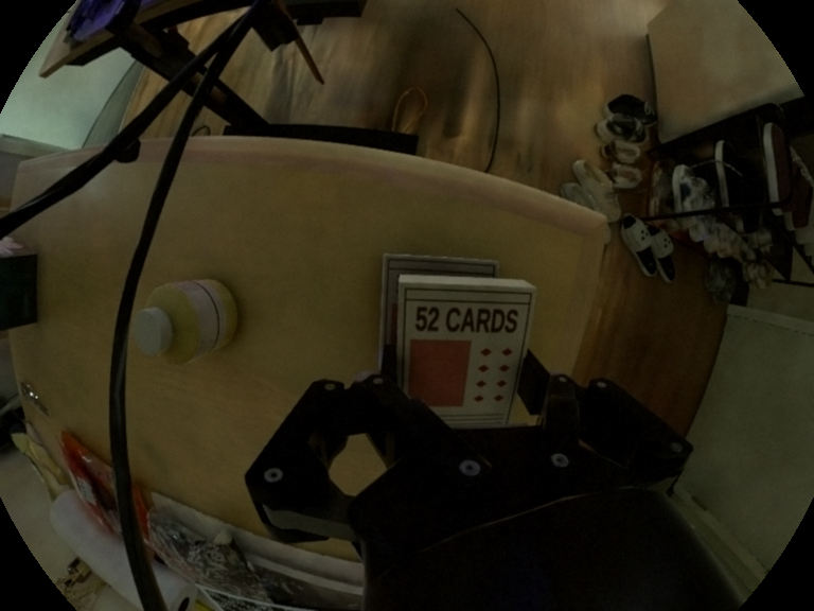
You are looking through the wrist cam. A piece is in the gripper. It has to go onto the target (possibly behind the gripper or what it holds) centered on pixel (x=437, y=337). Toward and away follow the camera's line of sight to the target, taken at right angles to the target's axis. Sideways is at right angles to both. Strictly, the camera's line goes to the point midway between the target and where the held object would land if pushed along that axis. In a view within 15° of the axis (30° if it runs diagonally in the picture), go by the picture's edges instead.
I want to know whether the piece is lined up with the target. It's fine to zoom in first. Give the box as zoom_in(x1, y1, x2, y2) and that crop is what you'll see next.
zoom_in(310, 180, 620, 490)
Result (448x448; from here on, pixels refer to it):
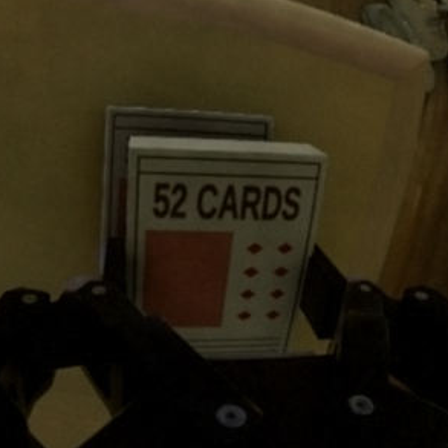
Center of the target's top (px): (184, 226)
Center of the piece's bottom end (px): (212, 256)
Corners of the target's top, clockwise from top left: (105, 105), (275, 115), (252, 332), (98, 326)
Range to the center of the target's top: 17.6 cm
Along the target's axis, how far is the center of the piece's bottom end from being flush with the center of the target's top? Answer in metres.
Hard to tell from nearly end-on: probably 0.000 to 0.017 m. A look from the side would help.
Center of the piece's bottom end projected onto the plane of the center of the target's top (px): (209, 250)
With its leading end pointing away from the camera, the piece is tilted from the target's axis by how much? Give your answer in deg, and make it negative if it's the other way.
-8.5
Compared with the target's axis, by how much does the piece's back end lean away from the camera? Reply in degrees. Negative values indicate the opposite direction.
8.5
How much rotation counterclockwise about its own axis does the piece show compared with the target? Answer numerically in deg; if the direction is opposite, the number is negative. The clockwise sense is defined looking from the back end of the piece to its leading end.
0.9
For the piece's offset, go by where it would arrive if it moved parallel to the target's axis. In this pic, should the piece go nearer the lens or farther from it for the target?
Nearer
